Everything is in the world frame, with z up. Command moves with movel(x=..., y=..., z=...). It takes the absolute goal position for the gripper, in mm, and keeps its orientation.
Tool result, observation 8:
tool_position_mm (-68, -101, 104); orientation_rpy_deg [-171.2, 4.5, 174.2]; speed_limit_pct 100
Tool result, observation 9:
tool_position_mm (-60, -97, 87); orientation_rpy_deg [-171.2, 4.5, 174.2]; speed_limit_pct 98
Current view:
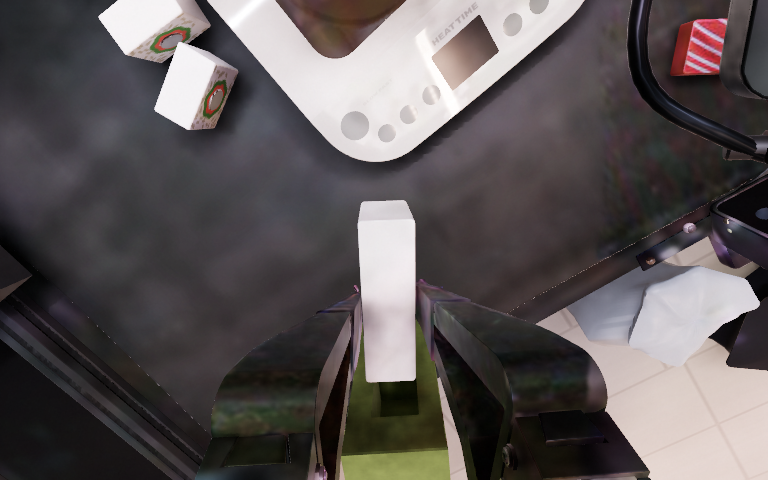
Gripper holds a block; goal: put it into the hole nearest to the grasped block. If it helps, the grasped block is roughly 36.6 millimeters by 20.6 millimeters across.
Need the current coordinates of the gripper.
(-60, -97, 87)
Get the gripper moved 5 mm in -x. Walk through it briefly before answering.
Now at (-60, -97, 87)
Move by (-5, 0, 0)
x: -60 - 5 = -65
y: -97 + 0 = -97
z: 87 + 0 = 87
Answer: movel(x=-65, y=-97, z=87)
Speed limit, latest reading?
98%
